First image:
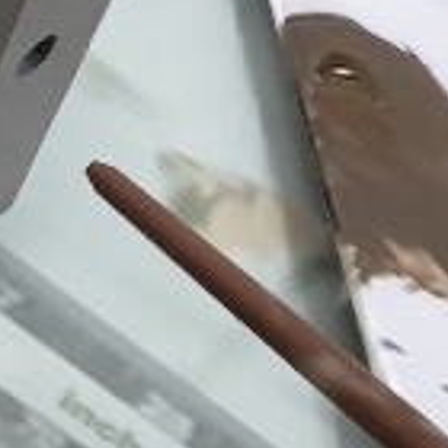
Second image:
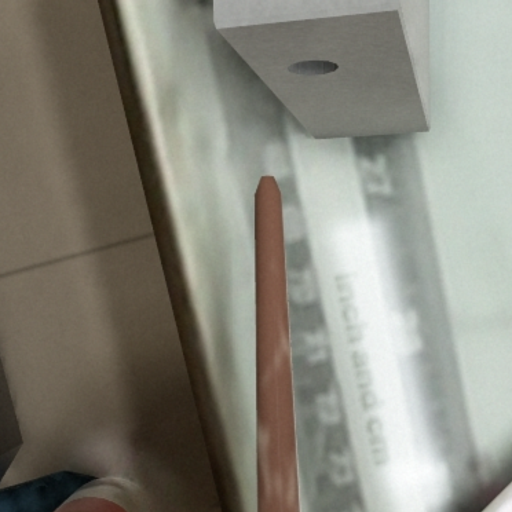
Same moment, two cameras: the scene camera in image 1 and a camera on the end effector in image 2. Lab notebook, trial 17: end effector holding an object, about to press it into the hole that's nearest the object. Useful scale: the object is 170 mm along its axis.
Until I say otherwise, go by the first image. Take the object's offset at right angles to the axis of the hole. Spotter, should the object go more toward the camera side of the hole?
No
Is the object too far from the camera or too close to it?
Too close to the camera, by 3.7 mm.
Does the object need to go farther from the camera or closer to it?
Farther from the camera, by 3.7 mm.
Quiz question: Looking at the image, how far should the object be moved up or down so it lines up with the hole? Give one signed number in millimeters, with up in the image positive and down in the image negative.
+4.2 mm
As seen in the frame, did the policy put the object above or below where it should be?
Below
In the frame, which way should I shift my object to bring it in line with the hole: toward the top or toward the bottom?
top
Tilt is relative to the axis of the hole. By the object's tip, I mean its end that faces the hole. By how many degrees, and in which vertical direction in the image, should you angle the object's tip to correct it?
3° up
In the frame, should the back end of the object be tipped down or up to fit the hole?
down
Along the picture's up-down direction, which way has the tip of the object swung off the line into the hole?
Downward
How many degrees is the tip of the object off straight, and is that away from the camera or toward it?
2°, away from the camera
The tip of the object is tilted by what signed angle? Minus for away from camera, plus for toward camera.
-2°
